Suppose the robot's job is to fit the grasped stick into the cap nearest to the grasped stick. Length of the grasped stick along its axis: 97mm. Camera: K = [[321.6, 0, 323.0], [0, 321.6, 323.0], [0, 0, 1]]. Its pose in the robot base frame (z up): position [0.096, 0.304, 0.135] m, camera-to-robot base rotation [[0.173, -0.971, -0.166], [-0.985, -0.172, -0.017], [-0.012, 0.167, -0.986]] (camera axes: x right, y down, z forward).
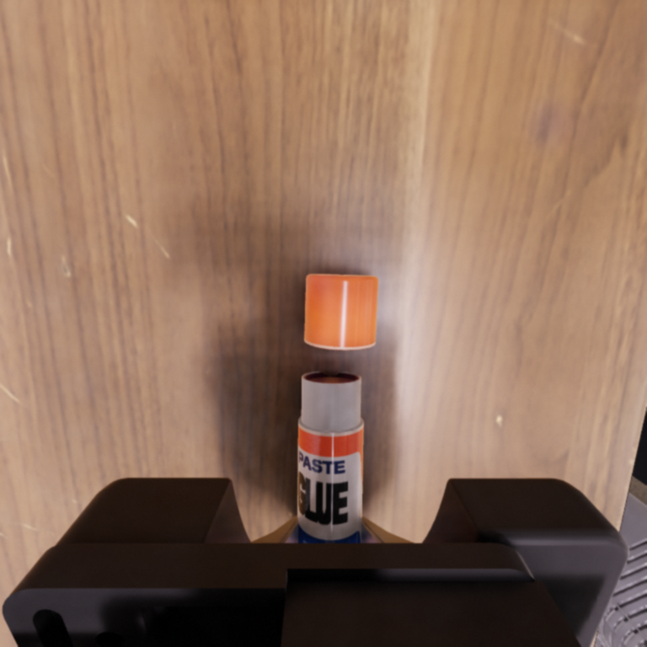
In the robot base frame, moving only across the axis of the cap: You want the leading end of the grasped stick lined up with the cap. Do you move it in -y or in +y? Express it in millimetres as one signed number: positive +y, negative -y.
-3
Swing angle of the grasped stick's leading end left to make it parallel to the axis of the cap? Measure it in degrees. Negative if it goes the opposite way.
-1
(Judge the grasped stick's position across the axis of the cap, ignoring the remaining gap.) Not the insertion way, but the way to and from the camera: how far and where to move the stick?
4 mm closer to the camera
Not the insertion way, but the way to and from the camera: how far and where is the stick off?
4 mm too far from the camera
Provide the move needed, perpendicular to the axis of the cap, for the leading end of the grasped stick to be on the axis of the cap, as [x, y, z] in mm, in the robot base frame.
[0.4, -2.7, 3.9]
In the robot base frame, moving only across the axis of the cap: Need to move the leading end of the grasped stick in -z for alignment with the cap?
No
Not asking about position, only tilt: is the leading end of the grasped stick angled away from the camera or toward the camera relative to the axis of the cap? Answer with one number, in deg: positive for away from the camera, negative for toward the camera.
6
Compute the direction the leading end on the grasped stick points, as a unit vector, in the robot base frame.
[0.98, 0.16, -0.11]
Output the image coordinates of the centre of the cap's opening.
(339, 341)
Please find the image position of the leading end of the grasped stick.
(331, 376)
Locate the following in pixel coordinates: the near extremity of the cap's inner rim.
(339, 349)
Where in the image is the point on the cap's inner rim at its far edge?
(339, 334)
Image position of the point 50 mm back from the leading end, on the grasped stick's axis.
(329, 495)
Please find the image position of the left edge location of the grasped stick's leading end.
(301, 375)
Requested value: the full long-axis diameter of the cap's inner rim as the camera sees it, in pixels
66 px
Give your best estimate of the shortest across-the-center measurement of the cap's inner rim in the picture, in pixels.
15 px
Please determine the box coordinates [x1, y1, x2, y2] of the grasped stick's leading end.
[301, 370, 360, 383]
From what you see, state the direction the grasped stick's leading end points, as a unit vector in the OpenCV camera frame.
[0.01, -1.00, -0.06]
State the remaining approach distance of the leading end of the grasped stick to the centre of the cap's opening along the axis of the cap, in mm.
16 mm
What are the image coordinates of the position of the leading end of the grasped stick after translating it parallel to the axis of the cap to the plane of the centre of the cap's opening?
(332, 338)
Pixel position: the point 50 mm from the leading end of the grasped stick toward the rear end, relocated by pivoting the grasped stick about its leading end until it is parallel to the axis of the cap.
(327, 486)
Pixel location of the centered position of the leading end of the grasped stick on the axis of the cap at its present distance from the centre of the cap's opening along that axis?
(338, 379)
